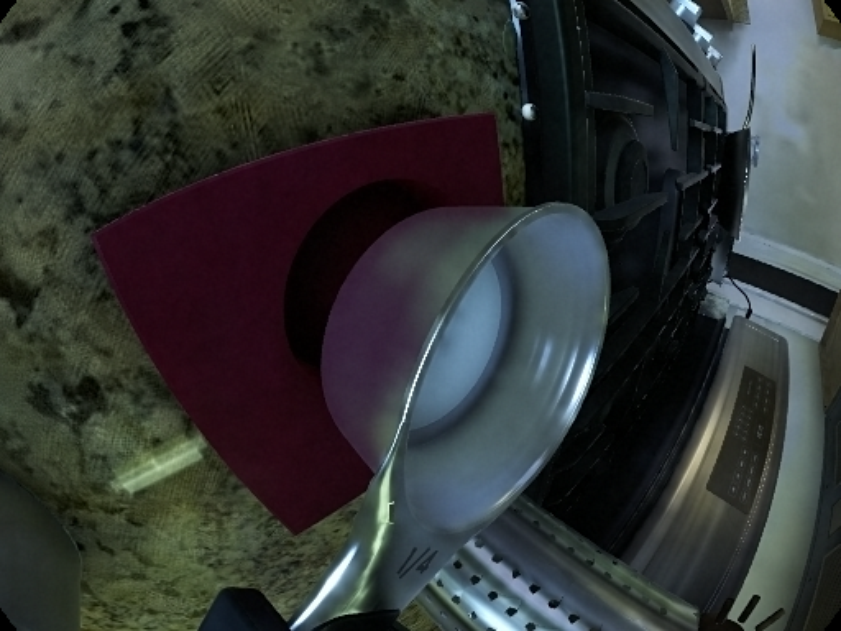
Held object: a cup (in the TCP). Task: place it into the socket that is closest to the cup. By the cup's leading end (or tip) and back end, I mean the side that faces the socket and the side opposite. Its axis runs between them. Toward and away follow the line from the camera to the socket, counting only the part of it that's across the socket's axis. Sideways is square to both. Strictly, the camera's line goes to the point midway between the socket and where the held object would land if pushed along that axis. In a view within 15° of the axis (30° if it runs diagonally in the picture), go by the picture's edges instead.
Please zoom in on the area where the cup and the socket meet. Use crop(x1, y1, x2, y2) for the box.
crop(40, 30, 520, 510)
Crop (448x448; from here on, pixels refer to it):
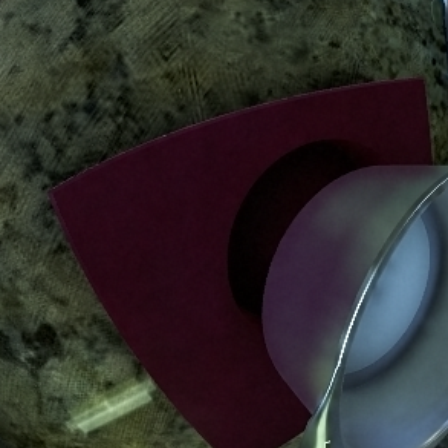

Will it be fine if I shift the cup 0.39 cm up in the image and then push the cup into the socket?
No. Tilt the cup's back end 4° down in the image, pivoting on its leading end. Then make that move, and push it straight in.
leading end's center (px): [368, 288]
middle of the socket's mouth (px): [333, 250]
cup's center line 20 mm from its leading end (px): [441, 322]
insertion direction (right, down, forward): [-0.62, -0.33, 0.72]
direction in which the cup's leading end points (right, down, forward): [-0.65, -0.28, 0.70]
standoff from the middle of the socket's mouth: 1.75 cm
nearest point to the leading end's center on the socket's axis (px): [377, 273]
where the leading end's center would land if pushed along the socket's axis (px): [325, 263]
